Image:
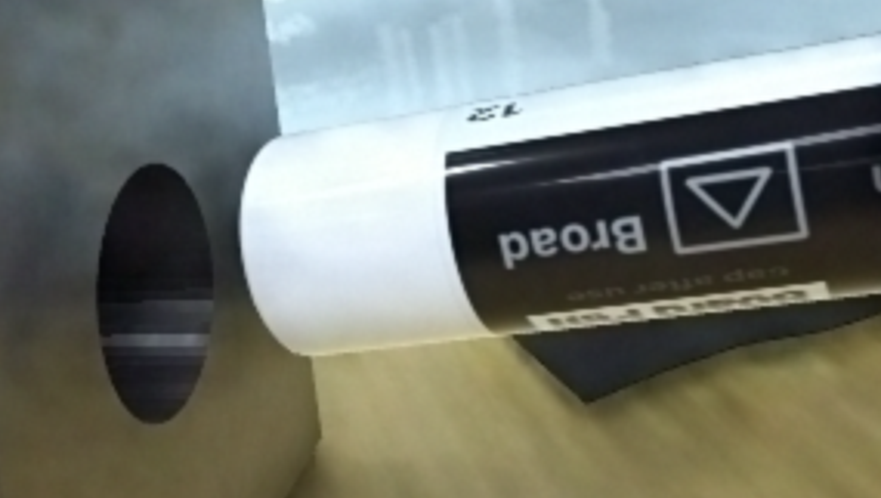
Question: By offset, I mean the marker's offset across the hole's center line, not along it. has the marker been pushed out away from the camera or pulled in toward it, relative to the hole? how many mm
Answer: pulled in toward the camera, 3.0 mm
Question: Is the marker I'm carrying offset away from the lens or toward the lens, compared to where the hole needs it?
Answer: It's offset toward the lens.
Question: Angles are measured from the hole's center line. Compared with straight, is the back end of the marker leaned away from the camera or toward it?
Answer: Toward the camera
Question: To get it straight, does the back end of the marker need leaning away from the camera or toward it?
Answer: Away from the camera
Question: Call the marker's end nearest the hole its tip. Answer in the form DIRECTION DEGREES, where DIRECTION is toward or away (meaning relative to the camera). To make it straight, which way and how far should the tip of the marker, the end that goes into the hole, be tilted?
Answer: toward 9.7
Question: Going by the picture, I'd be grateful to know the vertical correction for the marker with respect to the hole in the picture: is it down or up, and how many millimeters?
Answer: Down, 3.6 mm
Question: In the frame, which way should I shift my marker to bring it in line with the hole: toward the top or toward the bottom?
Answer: bottom
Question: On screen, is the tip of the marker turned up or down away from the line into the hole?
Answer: down
